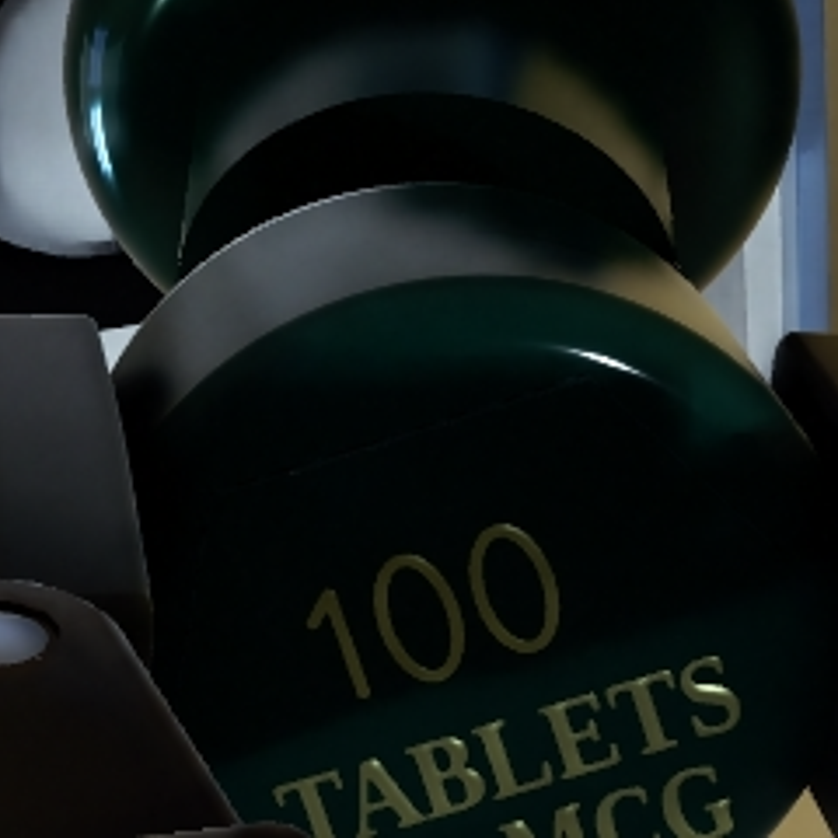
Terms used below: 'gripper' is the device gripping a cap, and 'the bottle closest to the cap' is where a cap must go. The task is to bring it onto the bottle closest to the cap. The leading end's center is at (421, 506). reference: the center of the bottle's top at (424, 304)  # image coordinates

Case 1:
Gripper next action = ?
Tilt the cap's back end 8° left and 14° away from the camera, pivoting on its leading end. Then push it straight on.
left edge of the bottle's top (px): (173, 301)
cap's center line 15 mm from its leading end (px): (464, 628)
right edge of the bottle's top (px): (683, 308)
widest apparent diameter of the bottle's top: 507 px
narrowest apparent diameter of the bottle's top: 408 px
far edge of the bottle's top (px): (424, 502)
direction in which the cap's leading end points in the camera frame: [0.04, -0.29, 0.96]
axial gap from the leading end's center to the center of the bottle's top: 20.0 mm
